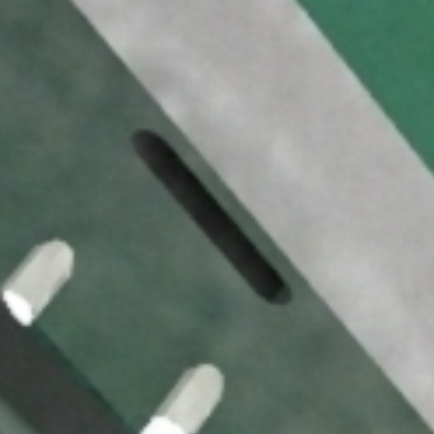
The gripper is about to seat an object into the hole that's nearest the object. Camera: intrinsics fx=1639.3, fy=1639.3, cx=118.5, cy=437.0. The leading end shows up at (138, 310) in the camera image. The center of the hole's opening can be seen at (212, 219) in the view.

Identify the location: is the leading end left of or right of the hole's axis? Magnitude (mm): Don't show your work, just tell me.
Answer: 0 mm
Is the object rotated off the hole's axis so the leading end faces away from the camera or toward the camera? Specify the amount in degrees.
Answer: Away, 3°
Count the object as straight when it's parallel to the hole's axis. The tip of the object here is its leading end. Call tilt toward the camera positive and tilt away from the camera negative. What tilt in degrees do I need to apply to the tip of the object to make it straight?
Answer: +3°
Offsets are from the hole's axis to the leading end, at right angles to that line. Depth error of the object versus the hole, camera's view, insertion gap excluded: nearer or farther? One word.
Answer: nearer
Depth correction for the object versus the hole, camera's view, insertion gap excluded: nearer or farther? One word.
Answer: farther
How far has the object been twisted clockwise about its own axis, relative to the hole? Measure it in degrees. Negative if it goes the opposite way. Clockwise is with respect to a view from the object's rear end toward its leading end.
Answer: -16
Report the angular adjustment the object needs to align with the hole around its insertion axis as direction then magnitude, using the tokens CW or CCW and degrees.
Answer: CW 16
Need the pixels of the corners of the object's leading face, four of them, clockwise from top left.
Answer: (54, 228), (235, 377), (218, 390), (42, 245)
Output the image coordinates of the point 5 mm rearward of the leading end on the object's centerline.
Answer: (107, 350)
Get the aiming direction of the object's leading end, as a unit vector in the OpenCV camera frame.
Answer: [0.55, -0.73, 0.40]
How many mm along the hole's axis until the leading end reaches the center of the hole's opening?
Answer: 16 mm
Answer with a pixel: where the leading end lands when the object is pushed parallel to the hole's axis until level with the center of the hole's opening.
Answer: (237, 193)
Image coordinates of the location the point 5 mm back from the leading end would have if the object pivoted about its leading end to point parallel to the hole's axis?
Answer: (105, 349)
